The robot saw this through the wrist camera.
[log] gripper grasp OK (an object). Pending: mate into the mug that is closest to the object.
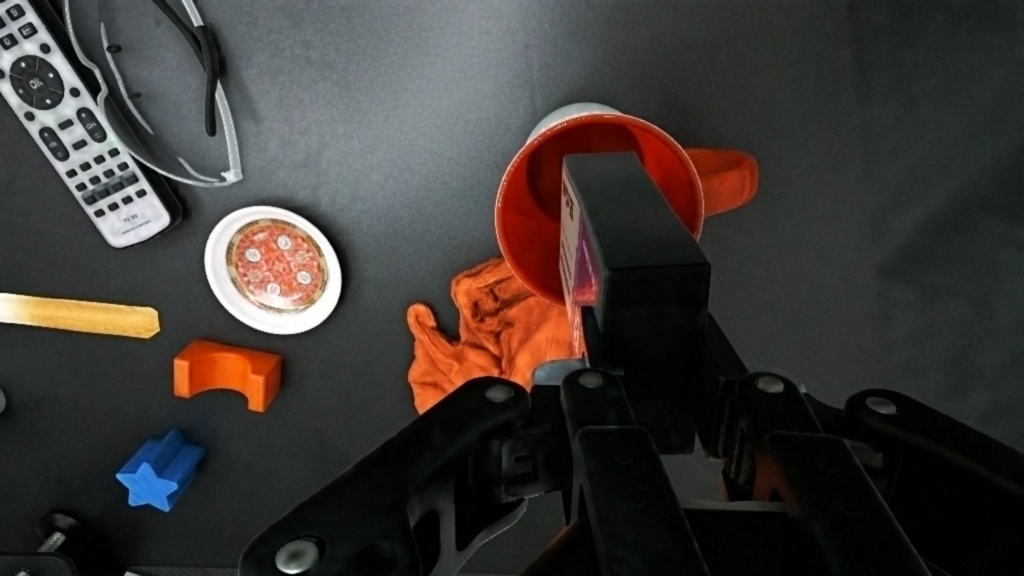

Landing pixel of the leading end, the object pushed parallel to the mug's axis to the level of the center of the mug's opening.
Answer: (594, 212)
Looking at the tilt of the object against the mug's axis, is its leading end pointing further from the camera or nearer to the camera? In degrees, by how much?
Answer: Nearer, 1°
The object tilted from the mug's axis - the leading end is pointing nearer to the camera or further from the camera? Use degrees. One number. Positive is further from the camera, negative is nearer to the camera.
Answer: -1
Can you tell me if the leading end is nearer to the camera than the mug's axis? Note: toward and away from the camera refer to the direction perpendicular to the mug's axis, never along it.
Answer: Yes
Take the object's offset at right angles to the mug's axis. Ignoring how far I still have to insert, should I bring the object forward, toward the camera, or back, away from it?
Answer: I should bring it back.
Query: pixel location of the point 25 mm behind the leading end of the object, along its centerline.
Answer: (601, 231)
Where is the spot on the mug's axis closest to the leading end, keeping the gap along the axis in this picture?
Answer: (598, 220)
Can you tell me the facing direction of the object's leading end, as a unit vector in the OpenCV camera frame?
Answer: [0.01, -0.40, 0.92]
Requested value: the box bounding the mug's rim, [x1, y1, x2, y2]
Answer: [503, 121, 696, 306]
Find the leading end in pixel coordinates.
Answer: (594, 213)
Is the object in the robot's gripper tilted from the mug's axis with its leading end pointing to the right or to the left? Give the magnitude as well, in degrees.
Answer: Left, 2°
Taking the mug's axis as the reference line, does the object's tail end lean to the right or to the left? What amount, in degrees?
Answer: Right, 2°
